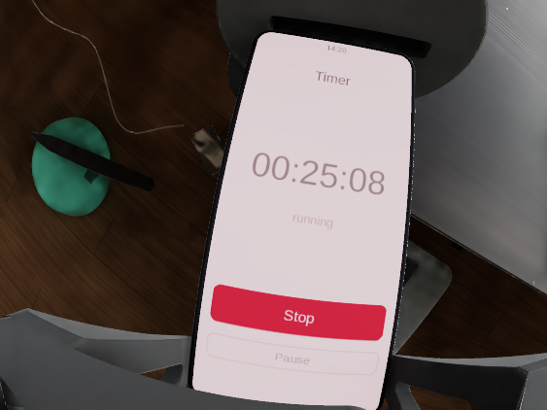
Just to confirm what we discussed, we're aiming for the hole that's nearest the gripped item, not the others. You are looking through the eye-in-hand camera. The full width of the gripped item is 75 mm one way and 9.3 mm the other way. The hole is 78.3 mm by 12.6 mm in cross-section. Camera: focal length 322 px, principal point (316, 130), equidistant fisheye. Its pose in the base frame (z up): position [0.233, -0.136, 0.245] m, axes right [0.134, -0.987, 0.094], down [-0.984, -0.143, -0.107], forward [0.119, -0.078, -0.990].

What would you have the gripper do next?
Swing the gripped item's tail end 3 degrees right and 7 degrees toward the camera, pivoting on its leading end. Move the gripped item 7 mm right and 2 mm toward the camera. Then push it straight in.
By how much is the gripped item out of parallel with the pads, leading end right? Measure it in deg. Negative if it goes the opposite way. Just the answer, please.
2
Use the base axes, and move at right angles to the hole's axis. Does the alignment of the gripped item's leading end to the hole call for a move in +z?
Yes
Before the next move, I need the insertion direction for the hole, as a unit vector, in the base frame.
[0.93, 0.00, -0.36]
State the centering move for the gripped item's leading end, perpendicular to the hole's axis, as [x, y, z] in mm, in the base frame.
[0.9, -6.4, 2.5]
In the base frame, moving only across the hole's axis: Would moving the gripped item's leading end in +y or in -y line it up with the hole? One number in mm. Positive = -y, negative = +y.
6
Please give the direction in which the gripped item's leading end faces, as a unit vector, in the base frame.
[0.97, -0.03, -0.24]
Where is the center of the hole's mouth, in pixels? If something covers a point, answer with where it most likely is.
(351, 36)
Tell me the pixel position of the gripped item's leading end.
(336, 43)
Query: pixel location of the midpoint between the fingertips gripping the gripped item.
(289, 366)
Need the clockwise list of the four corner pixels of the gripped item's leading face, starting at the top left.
(265, 26), (407, 52), (401, 62), (266, 38)
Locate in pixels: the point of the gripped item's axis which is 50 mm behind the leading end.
(322, 145)
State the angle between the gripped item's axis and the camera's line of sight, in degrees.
54 degrees
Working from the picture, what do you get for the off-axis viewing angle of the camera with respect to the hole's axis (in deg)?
45 degrees
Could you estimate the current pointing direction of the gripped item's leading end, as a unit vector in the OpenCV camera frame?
[0.14, -0.93, 0.35]
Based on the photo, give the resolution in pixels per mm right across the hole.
2.1
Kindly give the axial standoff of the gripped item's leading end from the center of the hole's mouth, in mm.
4 mm
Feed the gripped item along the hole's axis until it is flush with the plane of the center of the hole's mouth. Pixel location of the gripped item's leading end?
(336, 38)
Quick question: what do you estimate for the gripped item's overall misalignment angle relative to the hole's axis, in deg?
7 degrees
